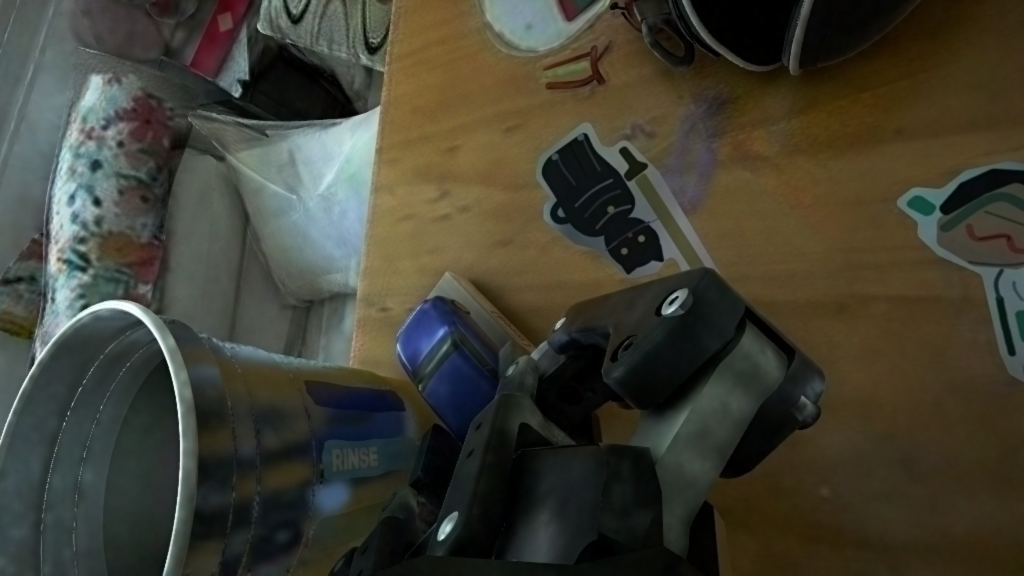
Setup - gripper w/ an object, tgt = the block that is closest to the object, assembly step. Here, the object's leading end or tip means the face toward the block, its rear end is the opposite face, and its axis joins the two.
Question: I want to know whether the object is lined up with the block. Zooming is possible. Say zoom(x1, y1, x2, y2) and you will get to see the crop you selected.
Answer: zoom(280, 126, 730, 576)
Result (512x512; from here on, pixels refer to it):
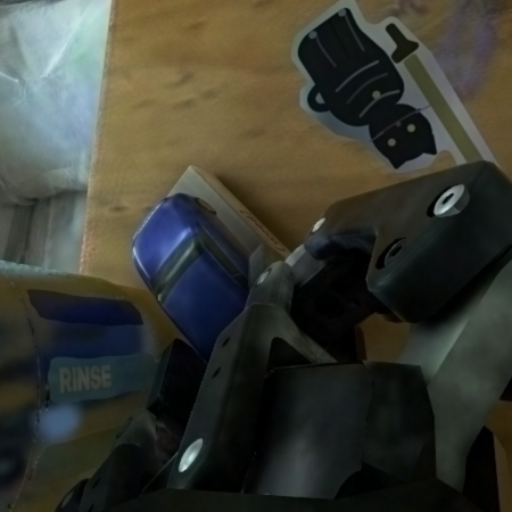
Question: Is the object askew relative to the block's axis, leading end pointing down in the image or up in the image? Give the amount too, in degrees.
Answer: 0.9° up
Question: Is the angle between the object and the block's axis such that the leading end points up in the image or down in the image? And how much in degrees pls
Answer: 0.9° up
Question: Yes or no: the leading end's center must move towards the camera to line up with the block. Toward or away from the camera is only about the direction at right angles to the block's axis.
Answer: No
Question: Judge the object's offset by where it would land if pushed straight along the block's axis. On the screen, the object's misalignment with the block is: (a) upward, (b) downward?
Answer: (b) downward
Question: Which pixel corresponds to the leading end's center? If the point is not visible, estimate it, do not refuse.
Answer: (221, 283)
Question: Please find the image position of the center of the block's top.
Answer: (230, 254)
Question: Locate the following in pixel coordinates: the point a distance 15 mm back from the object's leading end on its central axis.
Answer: (195, 280)
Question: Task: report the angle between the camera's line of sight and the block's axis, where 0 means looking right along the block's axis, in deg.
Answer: 32.9
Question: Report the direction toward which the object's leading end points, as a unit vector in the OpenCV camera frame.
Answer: [0.48, 0.19, 0.86]
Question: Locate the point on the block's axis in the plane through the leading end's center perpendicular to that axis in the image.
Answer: (219, 252)
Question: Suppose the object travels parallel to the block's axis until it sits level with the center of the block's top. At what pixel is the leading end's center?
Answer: (233, 284)
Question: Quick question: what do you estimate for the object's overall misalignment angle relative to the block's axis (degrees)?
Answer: 1.0
